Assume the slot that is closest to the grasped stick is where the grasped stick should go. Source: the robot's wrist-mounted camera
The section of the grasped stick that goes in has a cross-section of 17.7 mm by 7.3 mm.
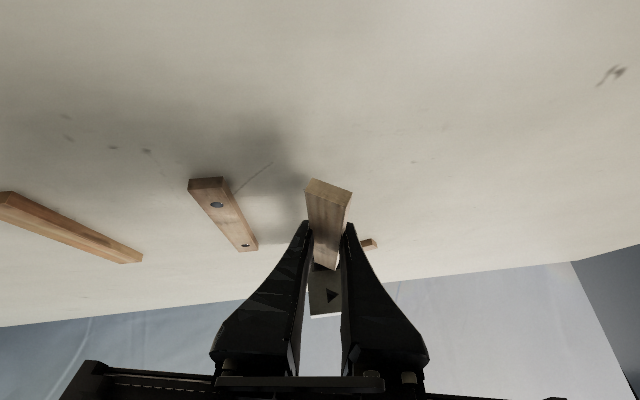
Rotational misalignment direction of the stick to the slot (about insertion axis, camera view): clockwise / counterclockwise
clockwise

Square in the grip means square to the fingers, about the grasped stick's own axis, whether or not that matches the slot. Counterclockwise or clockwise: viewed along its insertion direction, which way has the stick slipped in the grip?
It has slipped clockwise in the grip.
